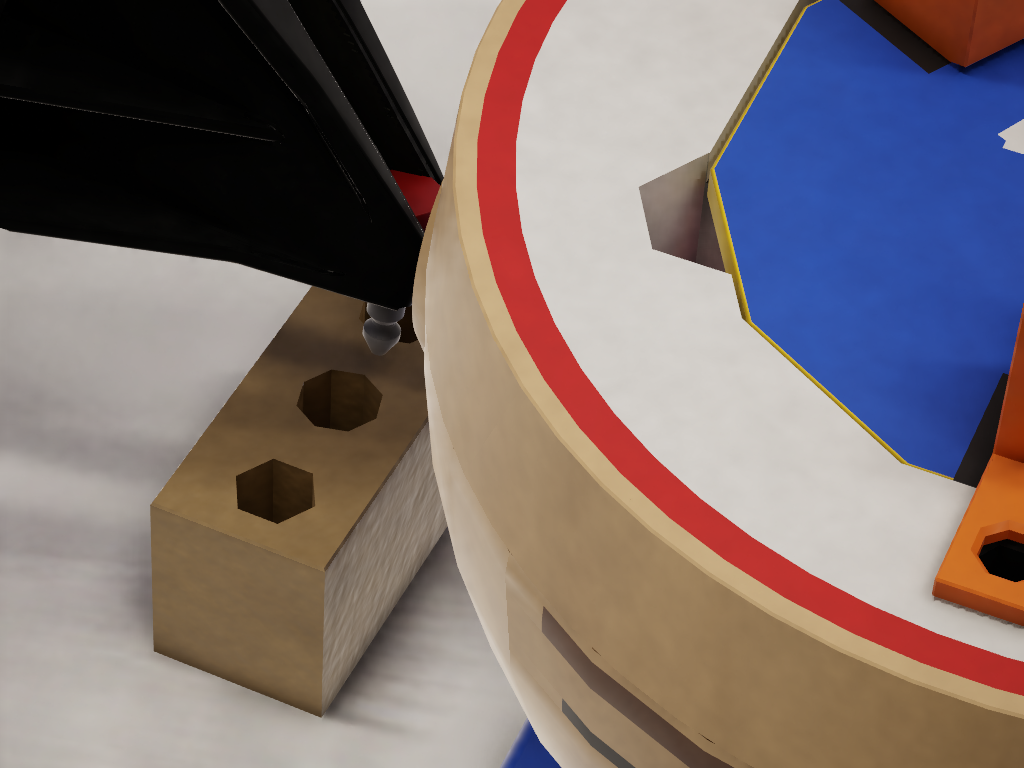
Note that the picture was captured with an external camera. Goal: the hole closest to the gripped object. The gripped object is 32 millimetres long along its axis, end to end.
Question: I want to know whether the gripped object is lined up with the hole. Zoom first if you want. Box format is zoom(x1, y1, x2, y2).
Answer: zoom(190, 150, 580, 540)
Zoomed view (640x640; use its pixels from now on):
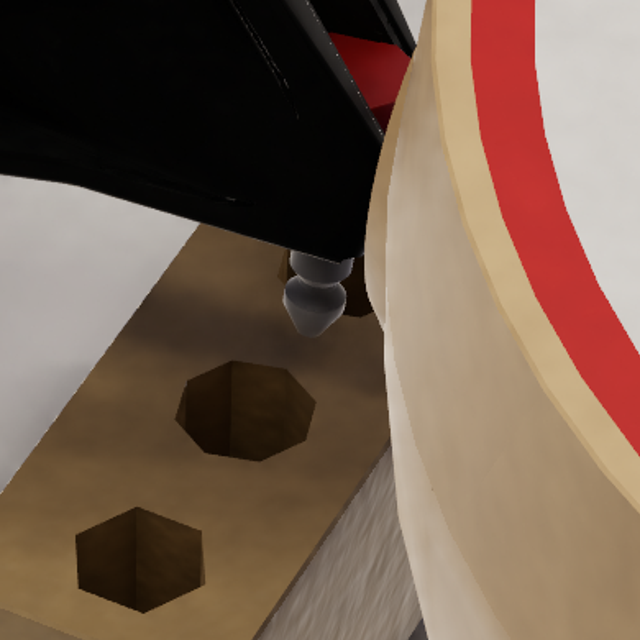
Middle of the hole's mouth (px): (245,410)
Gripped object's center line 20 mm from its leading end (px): (338,165)
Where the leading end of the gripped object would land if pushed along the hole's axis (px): (305,417)
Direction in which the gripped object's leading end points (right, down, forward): [-0.16, 0.78, 0.60]

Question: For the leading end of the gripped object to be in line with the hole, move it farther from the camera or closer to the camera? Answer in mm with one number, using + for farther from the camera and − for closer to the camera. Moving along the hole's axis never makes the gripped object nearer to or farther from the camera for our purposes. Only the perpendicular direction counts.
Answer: 0.6

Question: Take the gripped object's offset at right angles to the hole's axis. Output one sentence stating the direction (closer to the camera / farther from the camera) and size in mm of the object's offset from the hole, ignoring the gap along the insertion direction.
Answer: The object is 0.6 mm closer to the camera.
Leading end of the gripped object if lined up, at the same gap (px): (248,325)

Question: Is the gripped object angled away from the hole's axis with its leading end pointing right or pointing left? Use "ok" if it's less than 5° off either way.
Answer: Left

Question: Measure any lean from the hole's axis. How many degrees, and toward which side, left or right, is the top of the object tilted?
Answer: 7 degrees, right
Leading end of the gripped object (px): (308,331)

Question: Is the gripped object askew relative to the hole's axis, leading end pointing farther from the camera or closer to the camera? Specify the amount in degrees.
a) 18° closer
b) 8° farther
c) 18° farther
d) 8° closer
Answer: d
